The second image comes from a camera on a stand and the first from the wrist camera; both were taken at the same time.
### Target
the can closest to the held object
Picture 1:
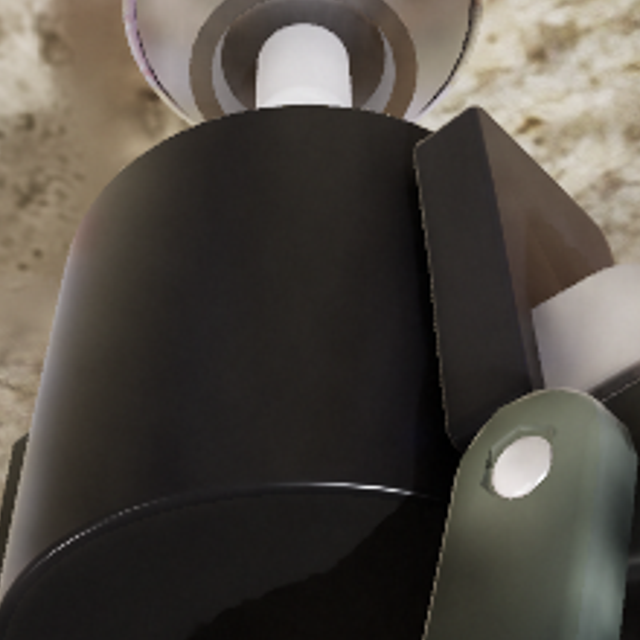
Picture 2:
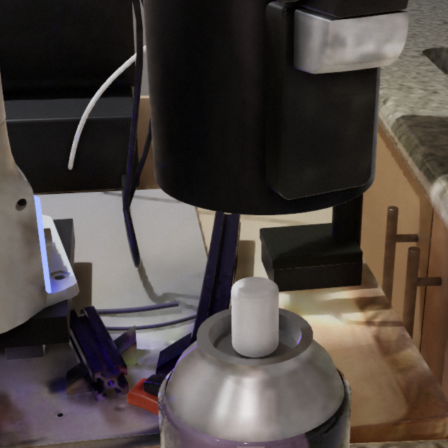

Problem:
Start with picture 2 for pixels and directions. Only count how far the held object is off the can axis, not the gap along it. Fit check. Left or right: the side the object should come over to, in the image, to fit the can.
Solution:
Left
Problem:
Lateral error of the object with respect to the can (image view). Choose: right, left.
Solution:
Right
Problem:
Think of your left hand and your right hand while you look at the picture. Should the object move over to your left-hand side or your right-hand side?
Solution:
It should move over to the left-hand side.
